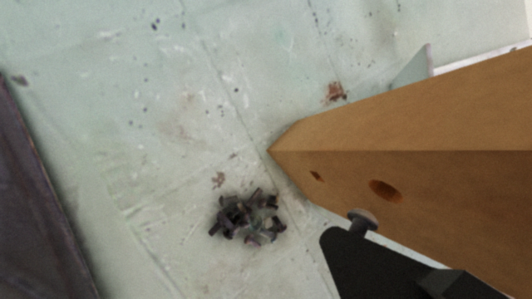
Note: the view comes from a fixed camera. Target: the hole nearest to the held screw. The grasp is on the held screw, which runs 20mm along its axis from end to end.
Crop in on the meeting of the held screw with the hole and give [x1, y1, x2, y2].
[340, 160, 440, 260]
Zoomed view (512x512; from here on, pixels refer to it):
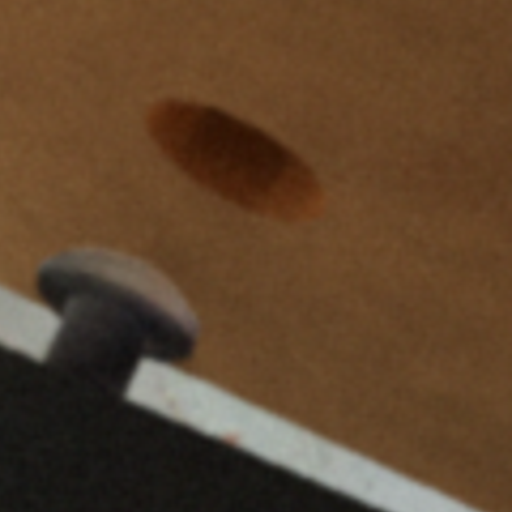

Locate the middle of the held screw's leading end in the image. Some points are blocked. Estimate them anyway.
[126, 279]

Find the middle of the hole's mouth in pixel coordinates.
[230, 160]

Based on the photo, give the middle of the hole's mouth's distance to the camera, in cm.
8.1 cm

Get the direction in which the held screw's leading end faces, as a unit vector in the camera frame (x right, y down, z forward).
[0.60, -0.67, 0.43]

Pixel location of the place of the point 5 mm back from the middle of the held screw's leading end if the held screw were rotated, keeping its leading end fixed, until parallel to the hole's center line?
[78, 341]

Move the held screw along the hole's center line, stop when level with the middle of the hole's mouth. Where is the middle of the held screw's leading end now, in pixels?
[237, 137]

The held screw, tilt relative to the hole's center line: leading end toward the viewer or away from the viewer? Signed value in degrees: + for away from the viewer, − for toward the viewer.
8

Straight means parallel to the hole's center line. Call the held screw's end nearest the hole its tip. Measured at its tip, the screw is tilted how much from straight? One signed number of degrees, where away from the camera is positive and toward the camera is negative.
+8°

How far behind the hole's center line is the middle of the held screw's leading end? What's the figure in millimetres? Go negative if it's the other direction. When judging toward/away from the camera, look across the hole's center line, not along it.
-3.4

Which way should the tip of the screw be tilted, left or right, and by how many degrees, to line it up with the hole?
Right, 10 degrees
